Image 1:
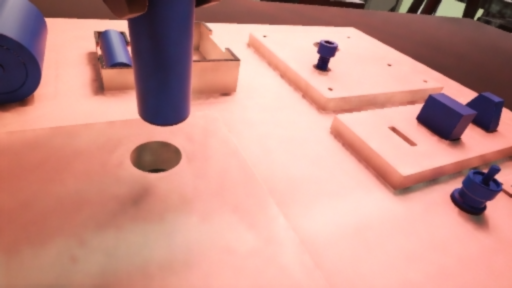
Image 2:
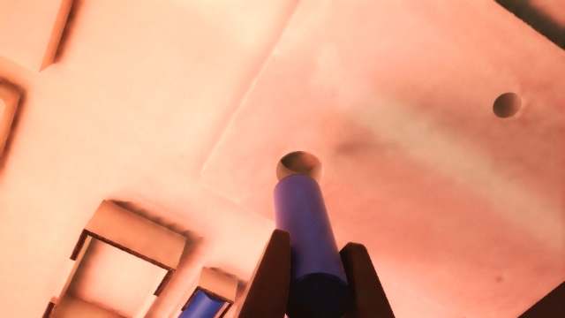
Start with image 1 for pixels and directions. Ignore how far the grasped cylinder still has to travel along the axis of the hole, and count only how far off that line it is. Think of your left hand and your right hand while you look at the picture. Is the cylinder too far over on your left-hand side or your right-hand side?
It's too far over on the right-hand side.
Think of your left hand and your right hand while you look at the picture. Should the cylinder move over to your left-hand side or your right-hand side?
It should move over to the left-hand side.
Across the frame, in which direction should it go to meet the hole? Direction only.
left
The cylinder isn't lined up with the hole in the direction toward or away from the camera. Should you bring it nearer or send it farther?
Farther
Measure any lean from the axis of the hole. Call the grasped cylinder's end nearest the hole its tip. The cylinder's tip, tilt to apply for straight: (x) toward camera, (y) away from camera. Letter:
x
